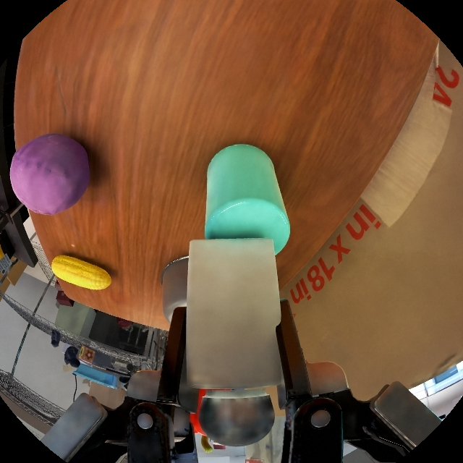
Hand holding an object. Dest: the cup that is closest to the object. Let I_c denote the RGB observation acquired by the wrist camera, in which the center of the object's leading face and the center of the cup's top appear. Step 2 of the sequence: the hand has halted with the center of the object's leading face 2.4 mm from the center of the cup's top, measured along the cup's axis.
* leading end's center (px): (231, 263)
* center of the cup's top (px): (248, 238)
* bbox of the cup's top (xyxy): [205, 201, 290, 266]
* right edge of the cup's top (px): (290, 235)
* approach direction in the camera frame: [-0.01, -0.64, 0.77]
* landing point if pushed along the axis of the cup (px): (231, 259)

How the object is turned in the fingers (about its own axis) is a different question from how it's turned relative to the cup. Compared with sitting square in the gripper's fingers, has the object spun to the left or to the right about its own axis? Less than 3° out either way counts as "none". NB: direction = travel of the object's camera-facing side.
right

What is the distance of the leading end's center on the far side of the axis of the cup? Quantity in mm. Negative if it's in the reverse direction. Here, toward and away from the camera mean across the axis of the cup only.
13.4

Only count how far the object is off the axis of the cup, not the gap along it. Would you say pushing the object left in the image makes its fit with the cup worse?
Yes

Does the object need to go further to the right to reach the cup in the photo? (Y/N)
Y

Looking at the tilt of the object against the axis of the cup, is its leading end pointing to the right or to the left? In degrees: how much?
0.6° left

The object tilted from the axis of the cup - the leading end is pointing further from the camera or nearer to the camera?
nearer

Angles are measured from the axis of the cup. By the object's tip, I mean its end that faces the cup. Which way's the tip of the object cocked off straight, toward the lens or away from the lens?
Toward

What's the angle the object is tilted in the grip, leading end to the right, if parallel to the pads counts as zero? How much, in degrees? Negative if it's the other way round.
0.5
